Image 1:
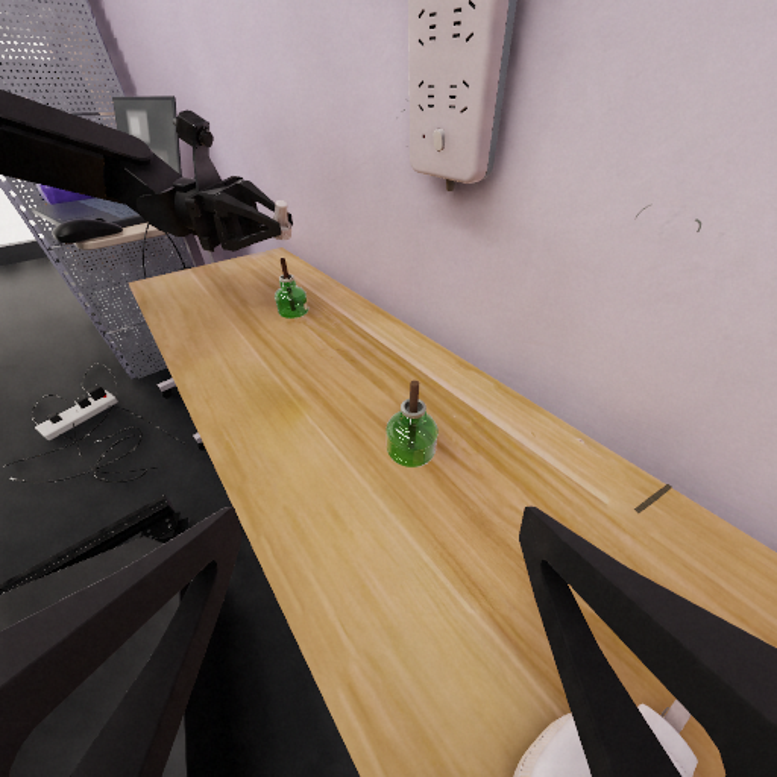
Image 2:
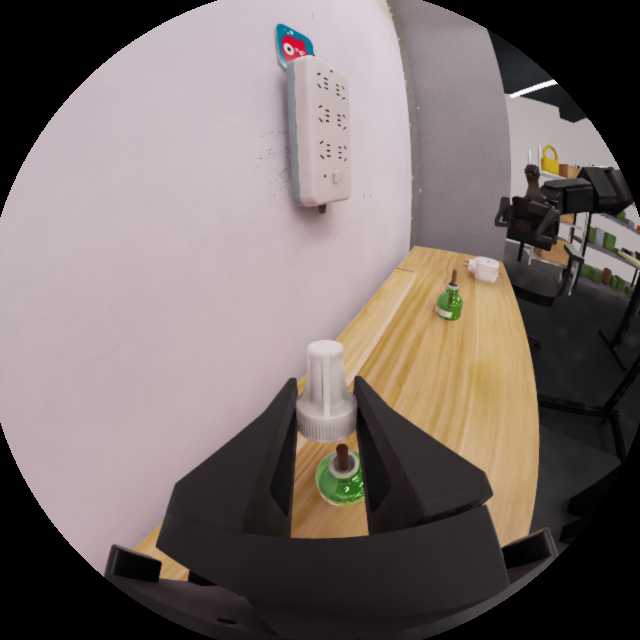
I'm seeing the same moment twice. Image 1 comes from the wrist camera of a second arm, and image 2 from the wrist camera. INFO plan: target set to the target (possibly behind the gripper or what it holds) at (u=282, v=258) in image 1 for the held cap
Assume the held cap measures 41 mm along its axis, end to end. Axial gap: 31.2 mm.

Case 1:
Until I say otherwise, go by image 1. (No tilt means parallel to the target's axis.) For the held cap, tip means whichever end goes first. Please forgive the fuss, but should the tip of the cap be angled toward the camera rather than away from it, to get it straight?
Yes

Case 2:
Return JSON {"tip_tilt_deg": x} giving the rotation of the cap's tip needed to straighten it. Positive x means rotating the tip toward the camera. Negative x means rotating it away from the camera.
{"tip_tilt_deg": 16.2}

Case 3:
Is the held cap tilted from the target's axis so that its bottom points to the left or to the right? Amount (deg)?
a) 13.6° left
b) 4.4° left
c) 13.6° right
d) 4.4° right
a

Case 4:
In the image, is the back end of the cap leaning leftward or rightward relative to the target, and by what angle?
Rightward, 13.6°

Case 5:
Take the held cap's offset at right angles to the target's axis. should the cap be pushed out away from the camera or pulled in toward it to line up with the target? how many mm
pulled in toward the camera, 4.8 mm

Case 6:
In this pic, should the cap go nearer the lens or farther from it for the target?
Nearer
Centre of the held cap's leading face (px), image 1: (280, 233)
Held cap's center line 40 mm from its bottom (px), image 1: (281, 204)
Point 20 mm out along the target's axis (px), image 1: (279, 243)
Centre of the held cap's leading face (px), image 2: (326, 423)
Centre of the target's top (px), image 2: (341, 448)
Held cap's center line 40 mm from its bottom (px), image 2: (325, 347)
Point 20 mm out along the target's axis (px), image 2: (340, 433)
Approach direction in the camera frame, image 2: [0.11, 0.83, 0.55]
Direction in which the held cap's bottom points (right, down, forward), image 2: [0.03, 0.97, 0.22]
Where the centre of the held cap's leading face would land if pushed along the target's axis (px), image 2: (331, 448)
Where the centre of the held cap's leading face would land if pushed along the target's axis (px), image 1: (285, 257)

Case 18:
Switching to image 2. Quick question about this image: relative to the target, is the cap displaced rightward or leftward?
It's displaced leftward.

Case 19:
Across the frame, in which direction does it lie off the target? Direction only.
left
